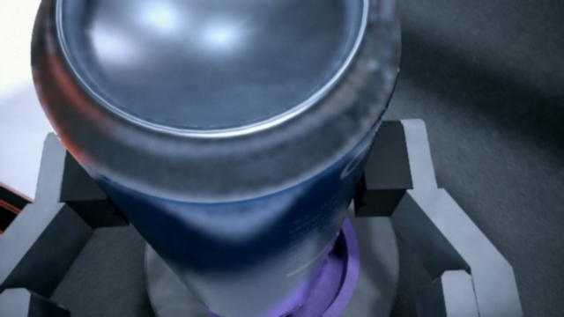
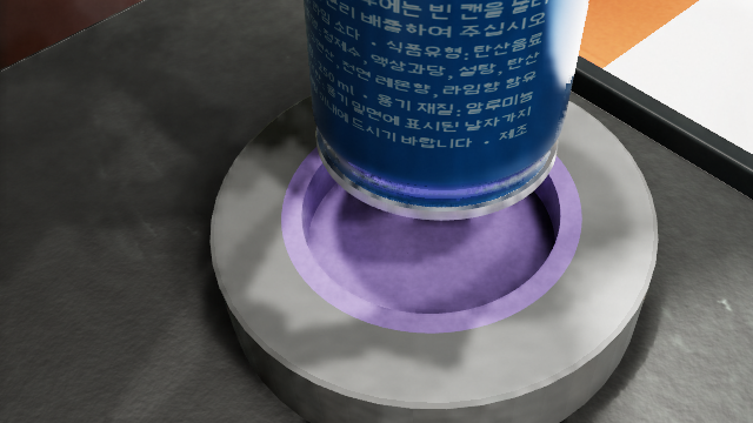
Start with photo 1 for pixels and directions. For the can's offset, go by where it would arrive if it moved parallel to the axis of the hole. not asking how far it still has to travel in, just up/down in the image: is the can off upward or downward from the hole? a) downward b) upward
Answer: a

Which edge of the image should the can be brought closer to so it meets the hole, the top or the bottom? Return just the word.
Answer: top

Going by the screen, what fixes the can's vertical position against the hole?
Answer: Bring it higher

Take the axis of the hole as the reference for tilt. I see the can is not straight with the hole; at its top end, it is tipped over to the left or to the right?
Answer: It is tipped to the left.

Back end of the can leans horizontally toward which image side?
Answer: Left

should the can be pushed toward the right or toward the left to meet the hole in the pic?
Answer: toward the right

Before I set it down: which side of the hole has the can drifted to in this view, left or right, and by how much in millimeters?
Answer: Left, 8.6 millimeters

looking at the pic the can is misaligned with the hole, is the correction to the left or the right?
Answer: to the right
